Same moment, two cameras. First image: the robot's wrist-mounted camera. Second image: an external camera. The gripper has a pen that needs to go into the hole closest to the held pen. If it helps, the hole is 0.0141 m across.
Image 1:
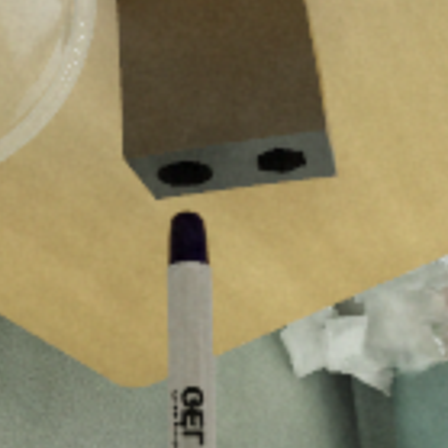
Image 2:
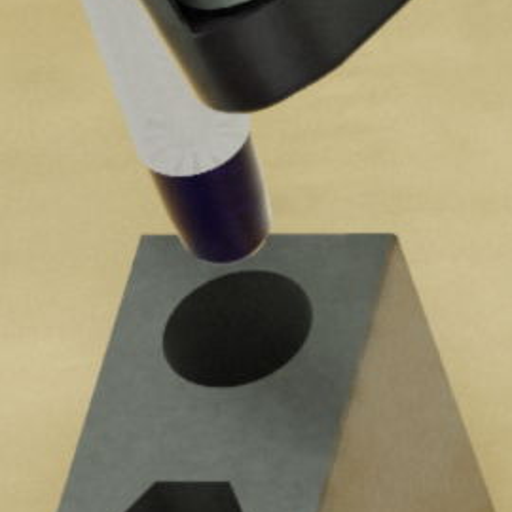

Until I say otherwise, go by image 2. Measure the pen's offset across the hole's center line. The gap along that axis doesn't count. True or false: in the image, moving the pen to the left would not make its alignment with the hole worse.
True
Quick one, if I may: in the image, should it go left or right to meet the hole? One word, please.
left
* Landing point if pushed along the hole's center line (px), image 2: (266, 333)
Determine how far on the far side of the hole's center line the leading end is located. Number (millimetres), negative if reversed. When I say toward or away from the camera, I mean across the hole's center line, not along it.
-1.9
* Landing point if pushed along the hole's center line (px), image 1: (184, 168)
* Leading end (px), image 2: (232, 243)
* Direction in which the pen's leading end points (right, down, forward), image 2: [0.23, 0.68, 0.70]
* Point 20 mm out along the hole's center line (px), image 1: (189, 247)
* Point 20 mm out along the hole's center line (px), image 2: (180, 180)
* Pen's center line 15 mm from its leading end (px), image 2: (191, 128)
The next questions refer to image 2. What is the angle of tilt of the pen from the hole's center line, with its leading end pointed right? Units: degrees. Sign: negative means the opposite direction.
-1
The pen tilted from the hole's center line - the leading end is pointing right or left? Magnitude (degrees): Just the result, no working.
1° left
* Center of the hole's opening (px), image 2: (237, 328)
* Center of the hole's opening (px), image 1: (185, 174)
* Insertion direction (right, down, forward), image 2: [0.25, 0.67, 0.70]
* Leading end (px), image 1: (186, 213)
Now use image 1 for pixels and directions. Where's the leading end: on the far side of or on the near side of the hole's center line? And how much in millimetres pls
3.0 mm to the near side
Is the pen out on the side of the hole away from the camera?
No
